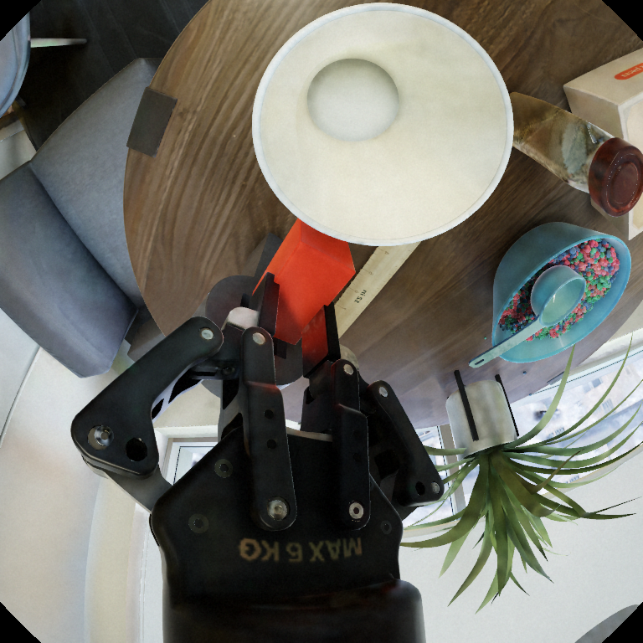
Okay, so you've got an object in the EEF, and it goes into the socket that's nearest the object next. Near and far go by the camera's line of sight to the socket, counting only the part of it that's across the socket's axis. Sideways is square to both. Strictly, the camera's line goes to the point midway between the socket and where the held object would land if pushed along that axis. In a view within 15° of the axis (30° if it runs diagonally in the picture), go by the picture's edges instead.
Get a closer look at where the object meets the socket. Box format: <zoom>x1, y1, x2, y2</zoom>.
<zoom>220, 210, 400, 390</zoom>
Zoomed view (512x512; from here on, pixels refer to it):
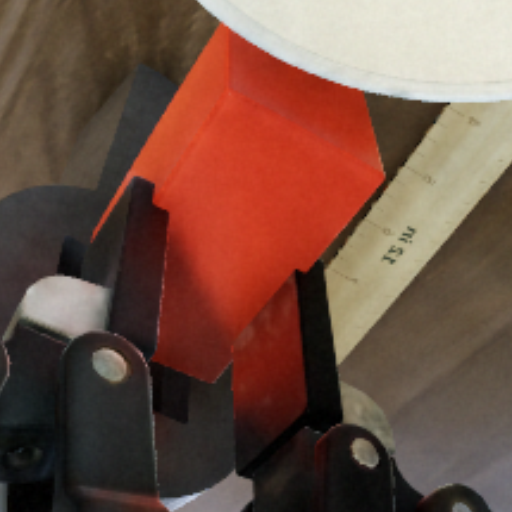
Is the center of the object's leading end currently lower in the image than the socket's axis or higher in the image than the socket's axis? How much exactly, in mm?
0 mm
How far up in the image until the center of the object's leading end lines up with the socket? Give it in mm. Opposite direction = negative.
0
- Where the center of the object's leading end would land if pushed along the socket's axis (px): (126, 328)
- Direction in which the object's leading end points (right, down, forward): [-0.56, 0.61, 0.56]
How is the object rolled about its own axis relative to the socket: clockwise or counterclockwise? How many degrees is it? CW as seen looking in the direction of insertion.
Clockwise, 2 deg
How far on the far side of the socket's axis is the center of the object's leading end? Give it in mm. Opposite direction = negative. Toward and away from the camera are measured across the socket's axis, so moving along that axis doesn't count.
0
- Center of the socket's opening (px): (124, 328)
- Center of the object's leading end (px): (149, 307)
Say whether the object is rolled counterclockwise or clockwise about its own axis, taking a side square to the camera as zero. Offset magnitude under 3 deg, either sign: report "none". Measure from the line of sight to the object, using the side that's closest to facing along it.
Counterclockwise
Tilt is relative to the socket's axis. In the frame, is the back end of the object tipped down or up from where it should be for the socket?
up
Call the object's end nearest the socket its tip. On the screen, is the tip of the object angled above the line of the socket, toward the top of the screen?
No
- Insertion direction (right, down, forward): [-0.66, 0.50, 0.55]
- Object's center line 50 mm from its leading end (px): (291, 123)
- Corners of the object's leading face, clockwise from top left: (92, 232), (214, 287), (212, 386), (73, 331)
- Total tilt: 9 deg
